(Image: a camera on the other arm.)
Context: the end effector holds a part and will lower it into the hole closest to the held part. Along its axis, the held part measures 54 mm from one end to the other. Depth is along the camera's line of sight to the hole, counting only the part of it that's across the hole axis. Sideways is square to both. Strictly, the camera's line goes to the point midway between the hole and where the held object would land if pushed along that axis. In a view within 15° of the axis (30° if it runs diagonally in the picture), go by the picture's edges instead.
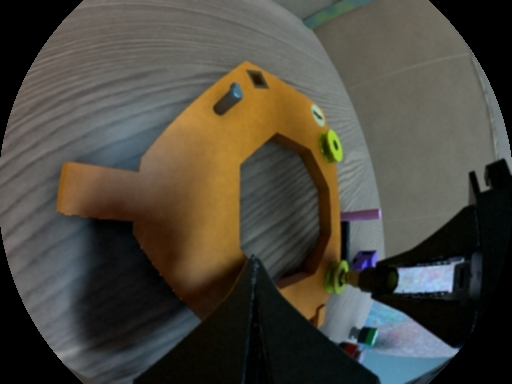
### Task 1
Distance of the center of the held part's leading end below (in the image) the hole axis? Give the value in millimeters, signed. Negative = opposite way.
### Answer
-0.2

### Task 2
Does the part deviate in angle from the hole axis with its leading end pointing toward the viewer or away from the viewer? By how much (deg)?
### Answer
away, 29 degrees

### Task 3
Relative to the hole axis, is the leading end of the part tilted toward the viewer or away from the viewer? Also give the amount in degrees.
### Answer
away, 29 degrees

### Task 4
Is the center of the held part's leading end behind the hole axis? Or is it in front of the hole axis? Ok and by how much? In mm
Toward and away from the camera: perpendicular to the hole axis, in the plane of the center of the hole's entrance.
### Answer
Hard to tell from this view: probably between 9.0 mm in front and 3.0 mm behind. I'd look again from closer, or from another side.

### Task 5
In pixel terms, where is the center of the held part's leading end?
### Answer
[344, 277]

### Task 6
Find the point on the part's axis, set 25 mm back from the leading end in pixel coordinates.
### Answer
[364, 279]

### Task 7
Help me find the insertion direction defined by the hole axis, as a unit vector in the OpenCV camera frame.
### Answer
[-0.66, 0.13, 0.74]

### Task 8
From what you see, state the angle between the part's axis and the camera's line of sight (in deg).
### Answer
42 degrees

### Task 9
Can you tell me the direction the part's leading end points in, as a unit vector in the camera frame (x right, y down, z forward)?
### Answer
[-0.23, 0.32, 0.92]

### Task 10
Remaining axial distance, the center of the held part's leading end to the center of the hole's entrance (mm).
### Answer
4.6 mm

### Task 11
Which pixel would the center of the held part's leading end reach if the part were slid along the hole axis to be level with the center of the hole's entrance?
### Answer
[340, 277]
